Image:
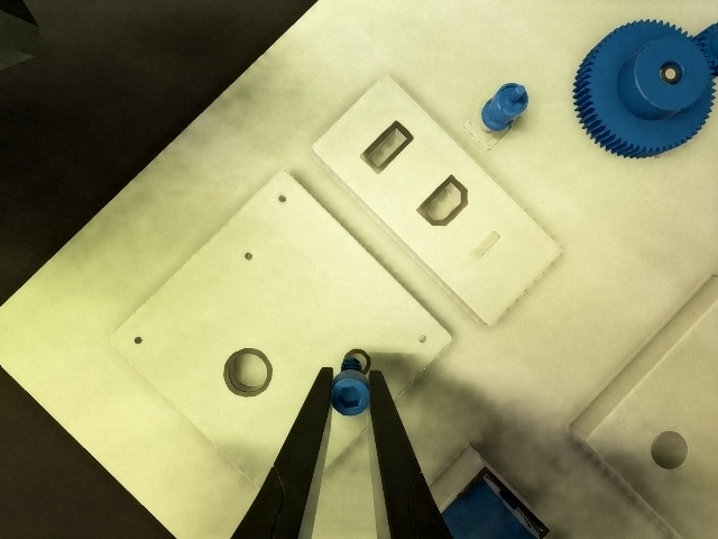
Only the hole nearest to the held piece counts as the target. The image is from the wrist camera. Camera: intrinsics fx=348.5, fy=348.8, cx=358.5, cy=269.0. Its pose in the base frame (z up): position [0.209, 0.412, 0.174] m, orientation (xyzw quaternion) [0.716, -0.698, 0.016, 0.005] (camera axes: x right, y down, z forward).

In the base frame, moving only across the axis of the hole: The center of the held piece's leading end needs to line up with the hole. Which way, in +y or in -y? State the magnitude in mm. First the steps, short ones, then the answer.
Move right ≈ 2.6 mm, along [0.03, -1.00, 0.00]
Move down in the image ≈ 2.8 mm, along [-1.00, -0.03, 0.00]
y: 2.6 × -1.0 + 2.8 × -0.03 = -2.7 mm
Answer: -y, 2.7 mm
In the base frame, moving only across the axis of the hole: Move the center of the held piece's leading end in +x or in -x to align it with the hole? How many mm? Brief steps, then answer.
Move right ≈ 2.6 mm, along [0.03, -1.00, 0.00]
Move down in the image ≈ 2.8 mm, along [-1.00, -0.03, 0.00]
x: 2.6 × 0.03 + 2.8 × -1.0 = -2.7 mm
Answer: -x, 2.7 mm
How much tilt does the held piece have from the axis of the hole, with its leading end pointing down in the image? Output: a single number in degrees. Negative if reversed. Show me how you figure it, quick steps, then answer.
Leading end at (351, 367)
20 mm back along its center line: (350, 387)
If it were straight, that would be at (351, 382)
The difference has a component of 4.7 px down in the image
At about 2.91 px/mm, that's 4.7 / 2.91 = 1.6 mm
Its tail end leans asin(1.6 / 20) = 5° that way, so its leading end points up in the image
Answer: -5
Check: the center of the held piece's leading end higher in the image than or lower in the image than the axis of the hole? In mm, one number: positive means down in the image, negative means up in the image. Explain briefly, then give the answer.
Leading end at (351, 367), hole at (356, 363)
Gap along the axis ≈ 17.6 mm
Pushed straight in, it lands at (351, 356)
Its miss has a component of 6.3 px up in the image
Scale that way ≈ 2.22 px/mm
Offset = 6.3 / 2.22 = 2.8 mm
Answer: -2.8
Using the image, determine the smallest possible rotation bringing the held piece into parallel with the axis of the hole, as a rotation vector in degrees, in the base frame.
[1, 5, 0]
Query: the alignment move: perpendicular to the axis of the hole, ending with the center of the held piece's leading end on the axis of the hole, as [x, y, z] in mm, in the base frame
[-2.8, -2.7, 0.0]
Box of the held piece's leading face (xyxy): [341, 357, 361, 377]
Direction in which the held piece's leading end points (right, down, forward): [-0.01, -0.07, 1.00]
